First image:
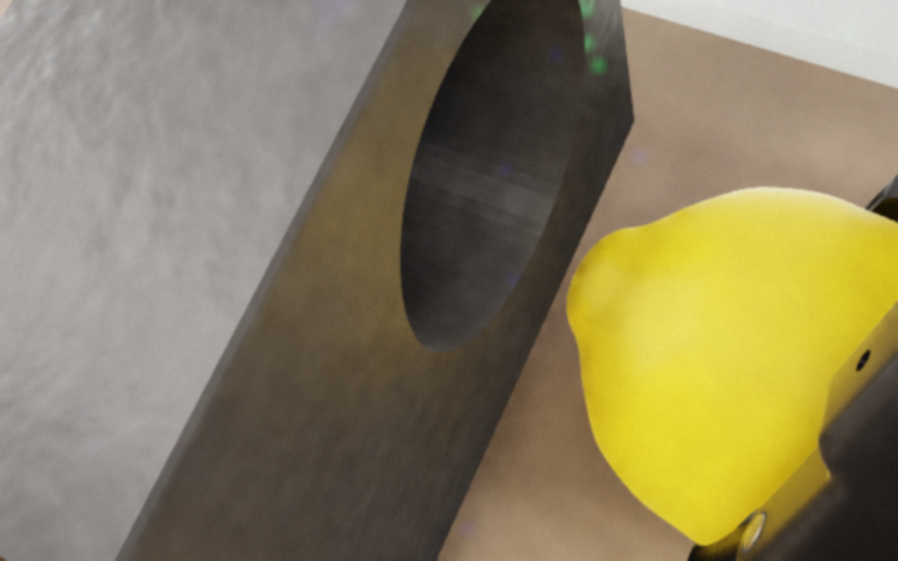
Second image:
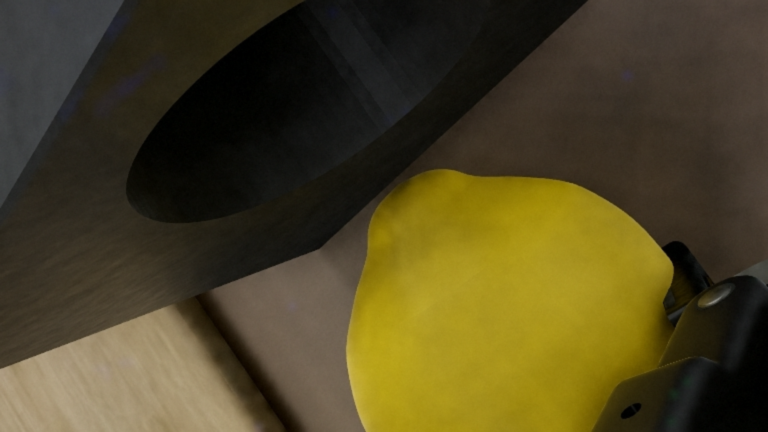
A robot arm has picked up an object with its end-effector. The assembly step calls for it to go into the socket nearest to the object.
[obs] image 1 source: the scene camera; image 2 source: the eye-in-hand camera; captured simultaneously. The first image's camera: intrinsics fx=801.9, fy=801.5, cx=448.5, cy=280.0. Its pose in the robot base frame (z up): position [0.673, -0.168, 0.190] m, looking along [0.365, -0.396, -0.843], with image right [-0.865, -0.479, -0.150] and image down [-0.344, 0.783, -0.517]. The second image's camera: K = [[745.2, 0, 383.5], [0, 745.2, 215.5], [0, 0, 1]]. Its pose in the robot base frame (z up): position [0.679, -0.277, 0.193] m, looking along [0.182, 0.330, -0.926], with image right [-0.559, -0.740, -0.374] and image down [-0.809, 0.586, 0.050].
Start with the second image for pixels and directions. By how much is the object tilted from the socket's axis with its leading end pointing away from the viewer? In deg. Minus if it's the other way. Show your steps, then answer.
If it were straight, the object would be seen about 78° from end-on
It's seen about 92° from end-on
Its back end leans 92 - 78 = 14° away from the viewer, so its leading end points toward the viewer
=> -14
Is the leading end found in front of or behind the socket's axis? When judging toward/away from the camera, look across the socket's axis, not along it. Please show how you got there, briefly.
The second image: leading end at (399, 183), socket at (321, 108)
The first image: leading end at (577, 265), socket at (504, 174)
Let g be the gap along the axis, d the offset away from the second image's camera, and s the offset to the right in the second image
s ≈ 3.4 mm
In the second image it looks 19.0 mm out along the axis: 0.94 g + 0.34 d - 0.01 s = 19.0
In the first image it looks 11.1 mm across the axis (down is positive): 0.79 d - 0.61 s = 11.1
Solving: g = 14.2 mm, d = 16.7 mm
=> Behind
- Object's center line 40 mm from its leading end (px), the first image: (782, 383)
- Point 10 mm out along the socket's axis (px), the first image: (558, 192)
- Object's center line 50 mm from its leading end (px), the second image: (553, 406)
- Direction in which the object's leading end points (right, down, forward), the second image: [-0.57, -0.82, -0.06]
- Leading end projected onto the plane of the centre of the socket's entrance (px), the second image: (356, 122)
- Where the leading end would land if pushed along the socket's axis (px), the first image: (507, 239)
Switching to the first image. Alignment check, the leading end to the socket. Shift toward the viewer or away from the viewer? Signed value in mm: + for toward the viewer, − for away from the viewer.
13.5
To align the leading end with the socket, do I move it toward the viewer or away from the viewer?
Toward
